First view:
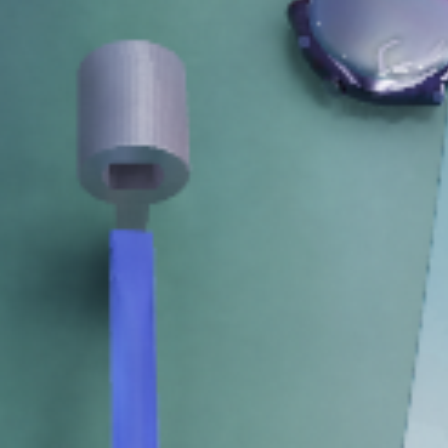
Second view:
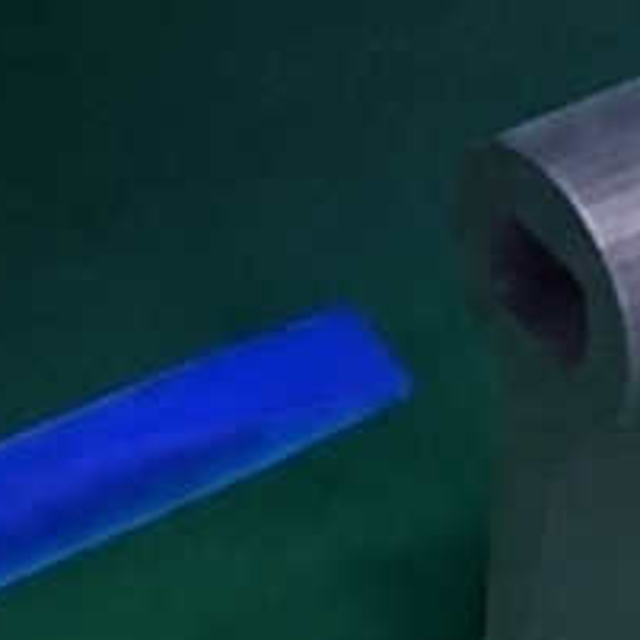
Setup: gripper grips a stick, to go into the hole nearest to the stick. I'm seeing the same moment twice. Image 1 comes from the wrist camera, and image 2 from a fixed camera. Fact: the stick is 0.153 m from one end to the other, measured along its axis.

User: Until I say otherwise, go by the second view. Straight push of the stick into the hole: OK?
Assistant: Yes. It's lined up and straight, so slide it straight in.
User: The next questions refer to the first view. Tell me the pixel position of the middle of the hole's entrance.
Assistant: [133, 176]
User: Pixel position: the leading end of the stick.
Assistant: [131, 231]
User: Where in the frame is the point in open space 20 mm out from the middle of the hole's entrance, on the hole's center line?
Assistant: [135, 263]
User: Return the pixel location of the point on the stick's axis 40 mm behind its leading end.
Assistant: [135, 422]
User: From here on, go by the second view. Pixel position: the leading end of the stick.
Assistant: [381, 347]
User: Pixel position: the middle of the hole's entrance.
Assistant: [537, 290]
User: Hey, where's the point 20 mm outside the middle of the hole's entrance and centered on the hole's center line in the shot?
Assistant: [303, 394]
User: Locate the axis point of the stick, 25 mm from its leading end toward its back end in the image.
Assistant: [64, 487]
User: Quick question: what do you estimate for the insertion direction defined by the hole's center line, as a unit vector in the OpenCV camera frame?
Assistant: [0.78, -0.45, 0.44]
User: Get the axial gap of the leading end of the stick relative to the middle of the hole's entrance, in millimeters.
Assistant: 13.1 mm
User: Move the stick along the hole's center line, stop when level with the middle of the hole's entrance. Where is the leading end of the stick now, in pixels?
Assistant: [533, 281]
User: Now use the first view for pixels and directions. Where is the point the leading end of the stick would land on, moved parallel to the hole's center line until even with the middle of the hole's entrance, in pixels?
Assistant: [130, 175]
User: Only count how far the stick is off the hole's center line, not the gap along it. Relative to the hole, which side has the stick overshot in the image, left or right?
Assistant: Left
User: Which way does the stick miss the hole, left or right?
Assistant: left
